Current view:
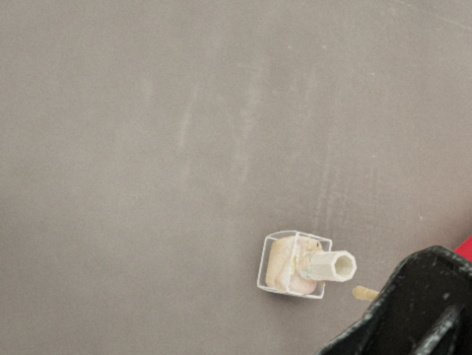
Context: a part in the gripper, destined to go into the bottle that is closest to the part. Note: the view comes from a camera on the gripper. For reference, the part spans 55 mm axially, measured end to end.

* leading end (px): (354,291)
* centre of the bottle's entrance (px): (343,266)
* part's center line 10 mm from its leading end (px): (369,294)
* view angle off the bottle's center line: 33°
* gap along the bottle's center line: 3.5 mm
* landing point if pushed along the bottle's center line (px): (349,290)
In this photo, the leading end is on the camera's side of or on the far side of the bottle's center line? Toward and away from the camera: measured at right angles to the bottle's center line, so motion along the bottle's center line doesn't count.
far side
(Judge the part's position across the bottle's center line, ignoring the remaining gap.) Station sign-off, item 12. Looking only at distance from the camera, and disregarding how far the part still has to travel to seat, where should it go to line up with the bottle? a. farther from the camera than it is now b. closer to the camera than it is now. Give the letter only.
b
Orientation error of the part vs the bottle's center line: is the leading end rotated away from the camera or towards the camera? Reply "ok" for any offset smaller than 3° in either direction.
away
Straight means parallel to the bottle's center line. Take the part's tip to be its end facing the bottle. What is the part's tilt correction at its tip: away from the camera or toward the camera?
The tip needs 5° toward the camera.
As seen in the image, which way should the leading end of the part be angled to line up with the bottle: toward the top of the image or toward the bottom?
bottom
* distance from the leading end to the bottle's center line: 9.3 mm
